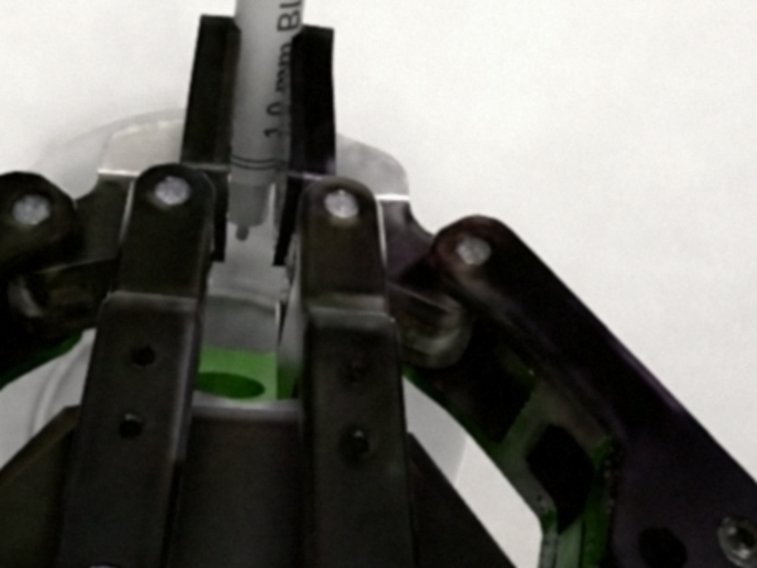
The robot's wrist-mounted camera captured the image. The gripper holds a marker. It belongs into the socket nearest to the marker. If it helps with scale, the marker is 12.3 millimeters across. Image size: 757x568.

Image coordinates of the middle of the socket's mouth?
[223, 384]

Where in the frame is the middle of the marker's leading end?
[241, 240]

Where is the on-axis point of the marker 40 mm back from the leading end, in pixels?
[264, 51]

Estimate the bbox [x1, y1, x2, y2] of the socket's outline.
[181, 371, 265, 399]

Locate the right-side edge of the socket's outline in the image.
[265, 389]

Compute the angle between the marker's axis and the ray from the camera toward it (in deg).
54°

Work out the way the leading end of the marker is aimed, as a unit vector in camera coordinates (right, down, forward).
[-0.13, 0.78, 0.62]

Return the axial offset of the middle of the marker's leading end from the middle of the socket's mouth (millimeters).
30 mm

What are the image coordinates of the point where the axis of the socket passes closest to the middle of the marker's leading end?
[241, 240]

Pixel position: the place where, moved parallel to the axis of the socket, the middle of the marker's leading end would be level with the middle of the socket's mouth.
[223, 384]

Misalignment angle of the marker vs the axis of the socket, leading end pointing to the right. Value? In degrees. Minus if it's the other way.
0

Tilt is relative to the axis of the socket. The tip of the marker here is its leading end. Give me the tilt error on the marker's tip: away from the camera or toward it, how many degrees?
Away from the camera, 27°

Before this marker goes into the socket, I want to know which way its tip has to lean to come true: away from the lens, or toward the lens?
Toward the lens
